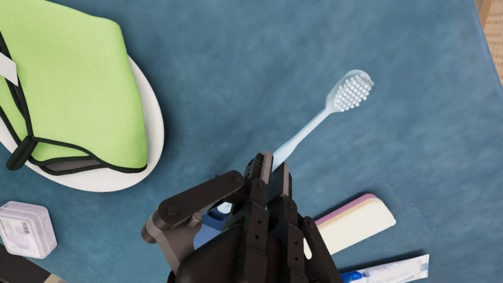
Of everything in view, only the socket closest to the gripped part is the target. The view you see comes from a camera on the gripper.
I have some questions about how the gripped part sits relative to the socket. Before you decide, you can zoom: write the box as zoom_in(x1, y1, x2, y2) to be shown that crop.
zoom_in(170, 160, 270, 260)
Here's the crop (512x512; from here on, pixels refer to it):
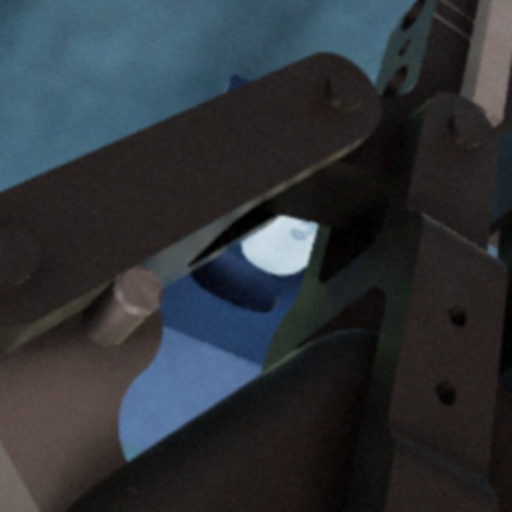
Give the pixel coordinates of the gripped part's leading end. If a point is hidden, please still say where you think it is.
(256, 261)
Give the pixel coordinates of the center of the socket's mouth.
(235, 279)
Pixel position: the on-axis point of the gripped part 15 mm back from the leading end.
(294, 229)
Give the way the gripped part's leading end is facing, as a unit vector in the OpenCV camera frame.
[-0.58, 0.61, 0.54]
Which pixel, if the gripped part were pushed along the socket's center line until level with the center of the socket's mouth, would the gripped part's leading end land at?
(253, 266)
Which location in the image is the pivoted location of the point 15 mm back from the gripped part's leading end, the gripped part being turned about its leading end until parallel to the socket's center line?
(283, 211)
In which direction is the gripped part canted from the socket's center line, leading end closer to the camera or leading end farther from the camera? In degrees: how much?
farther, 10°
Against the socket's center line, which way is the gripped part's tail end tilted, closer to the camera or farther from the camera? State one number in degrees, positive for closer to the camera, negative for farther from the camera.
10
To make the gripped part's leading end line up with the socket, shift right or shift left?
left
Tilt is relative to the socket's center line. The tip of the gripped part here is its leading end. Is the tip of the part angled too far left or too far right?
Too far left
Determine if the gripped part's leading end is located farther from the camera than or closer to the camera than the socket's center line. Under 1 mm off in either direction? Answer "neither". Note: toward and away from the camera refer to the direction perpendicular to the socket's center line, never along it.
farther
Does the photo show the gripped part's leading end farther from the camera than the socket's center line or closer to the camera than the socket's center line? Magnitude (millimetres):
farther, 6 mm
